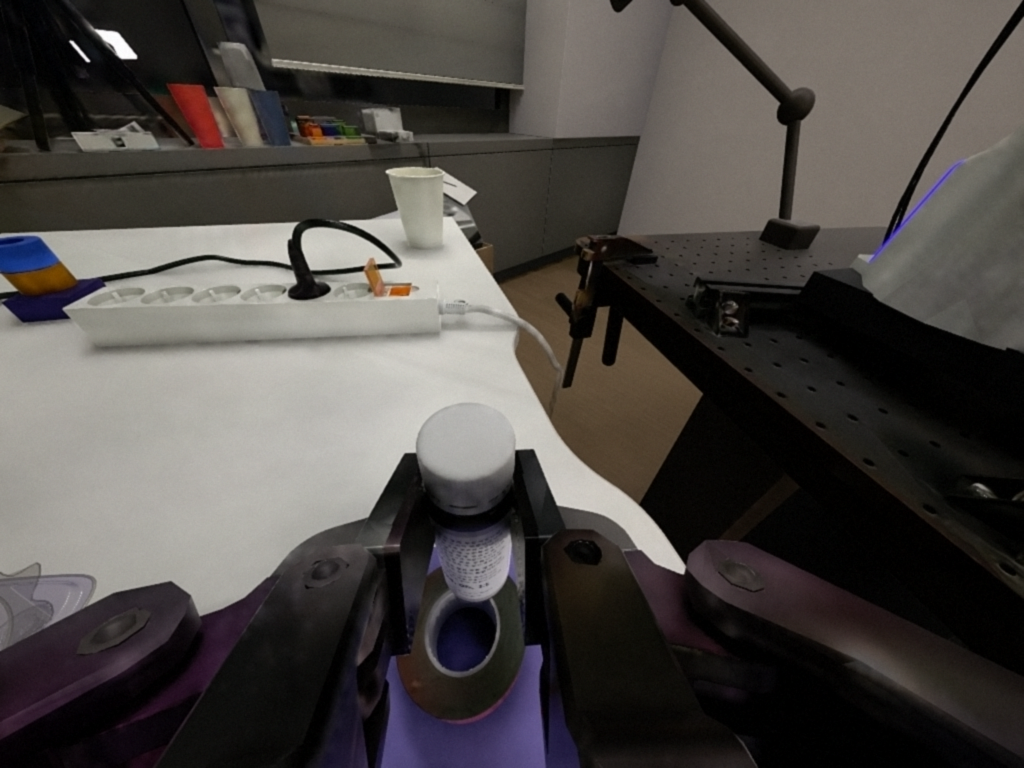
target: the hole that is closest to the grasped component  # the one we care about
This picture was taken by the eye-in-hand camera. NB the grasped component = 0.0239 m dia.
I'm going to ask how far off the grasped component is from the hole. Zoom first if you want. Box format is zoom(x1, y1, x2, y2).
zoom(330, 410, 670, 750)
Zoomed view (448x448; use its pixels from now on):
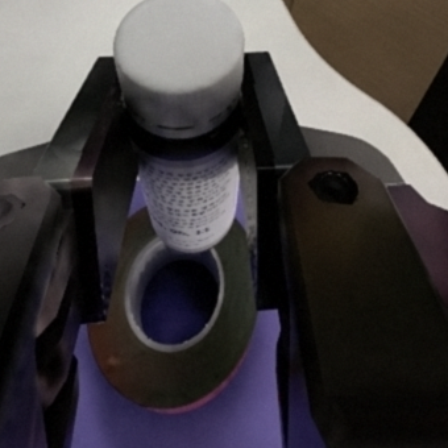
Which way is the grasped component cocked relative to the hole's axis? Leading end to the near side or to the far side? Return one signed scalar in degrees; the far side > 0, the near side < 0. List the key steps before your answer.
If it were straight, the grasped component would be seen about 20° from end-on
It's seen about 18° from end-on
Its upper end leans 20 - 18 = 2° to the near side, so its leading end points to the far side
Final answer: 2
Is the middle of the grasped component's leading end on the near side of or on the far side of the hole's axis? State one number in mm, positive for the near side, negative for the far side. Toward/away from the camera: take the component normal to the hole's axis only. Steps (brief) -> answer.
Leading end at (193,207), hole at (174,285)
Gap along the axis ≈ 26.4 mm
Pushed straight in, it lands at (196,238)
Its miss has a component of 39.1 px to the far side
Scale that way ≈ 3.68 px/mm
Offset = 39.1 / 3.68 = 10.6 mm
Final answer: -10.6
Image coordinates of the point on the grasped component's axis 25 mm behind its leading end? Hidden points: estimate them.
(190,171)
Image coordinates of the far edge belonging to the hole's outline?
(168,236)
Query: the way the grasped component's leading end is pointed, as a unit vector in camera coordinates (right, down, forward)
[-0.04, 0.74, 0.67]
